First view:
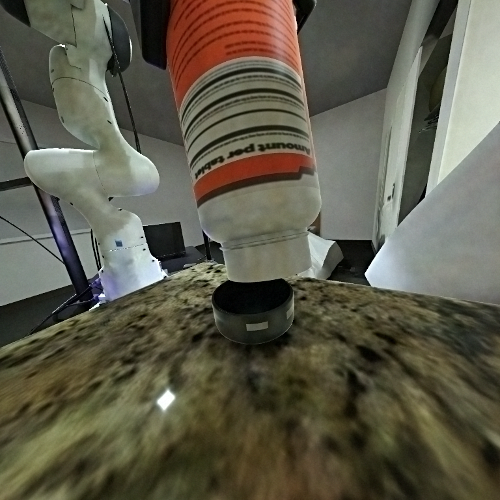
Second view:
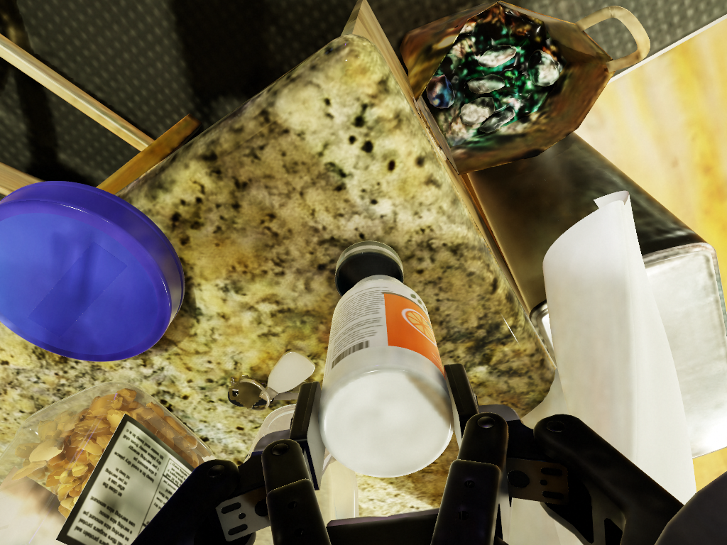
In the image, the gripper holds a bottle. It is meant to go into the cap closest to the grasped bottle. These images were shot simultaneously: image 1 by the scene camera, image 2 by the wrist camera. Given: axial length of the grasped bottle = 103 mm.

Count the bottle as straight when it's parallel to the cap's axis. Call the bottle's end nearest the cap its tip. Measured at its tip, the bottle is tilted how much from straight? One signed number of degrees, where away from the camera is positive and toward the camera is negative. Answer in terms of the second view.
+11.9°
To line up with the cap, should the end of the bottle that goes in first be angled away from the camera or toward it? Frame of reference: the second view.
toward
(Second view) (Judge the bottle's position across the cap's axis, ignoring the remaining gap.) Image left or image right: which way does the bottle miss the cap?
Image right
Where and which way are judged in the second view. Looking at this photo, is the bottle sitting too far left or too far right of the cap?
It's sitting too far right.
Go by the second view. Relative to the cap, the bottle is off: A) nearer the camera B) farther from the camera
B
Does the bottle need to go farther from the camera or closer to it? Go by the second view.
Closer to the camera, by 7.9 mm.
